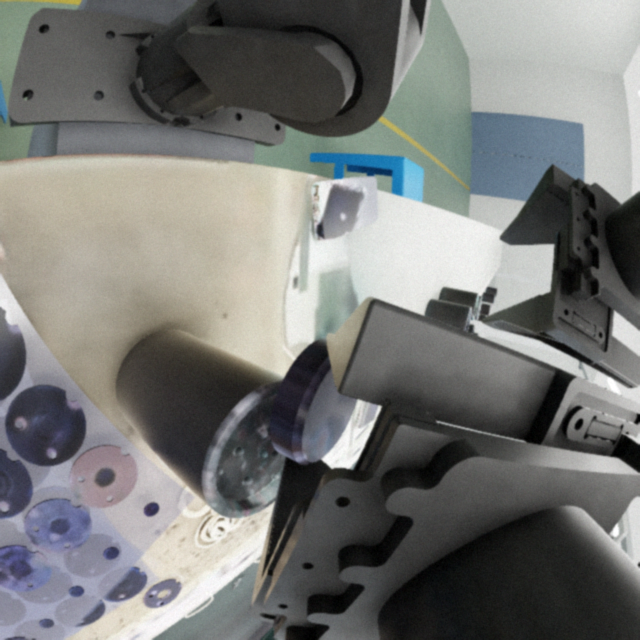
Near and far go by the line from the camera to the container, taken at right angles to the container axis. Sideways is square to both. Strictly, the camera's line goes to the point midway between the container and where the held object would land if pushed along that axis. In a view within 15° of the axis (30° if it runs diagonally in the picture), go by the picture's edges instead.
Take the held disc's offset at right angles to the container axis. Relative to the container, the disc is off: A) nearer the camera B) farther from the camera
B
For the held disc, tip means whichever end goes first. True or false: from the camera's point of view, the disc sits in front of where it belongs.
False
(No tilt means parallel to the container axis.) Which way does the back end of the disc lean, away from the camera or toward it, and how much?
Away from the camera, 4 degrees.
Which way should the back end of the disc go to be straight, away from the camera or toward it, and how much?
Toward the camera, 4 degrees.
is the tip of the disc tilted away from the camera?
no
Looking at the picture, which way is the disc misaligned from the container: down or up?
Up
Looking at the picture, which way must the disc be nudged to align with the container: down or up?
Down
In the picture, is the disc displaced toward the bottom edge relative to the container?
No
